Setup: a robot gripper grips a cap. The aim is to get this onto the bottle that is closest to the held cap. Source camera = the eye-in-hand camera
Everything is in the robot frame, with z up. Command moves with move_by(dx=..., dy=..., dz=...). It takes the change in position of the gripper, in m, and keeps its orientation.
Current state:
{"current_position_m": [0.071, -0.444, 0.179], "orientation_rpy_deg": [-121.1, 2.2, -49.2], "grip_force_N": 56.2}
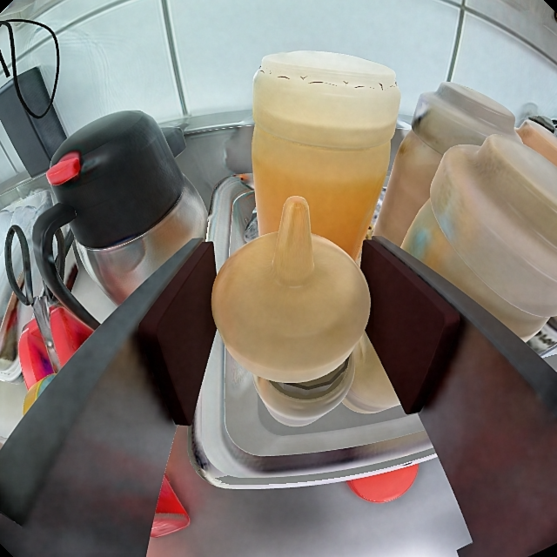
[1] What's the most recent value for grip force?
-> 56.2 N
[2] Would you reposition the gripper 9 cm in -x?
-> move_by(dx=-0.090, dy=0.000, dz=0.000)
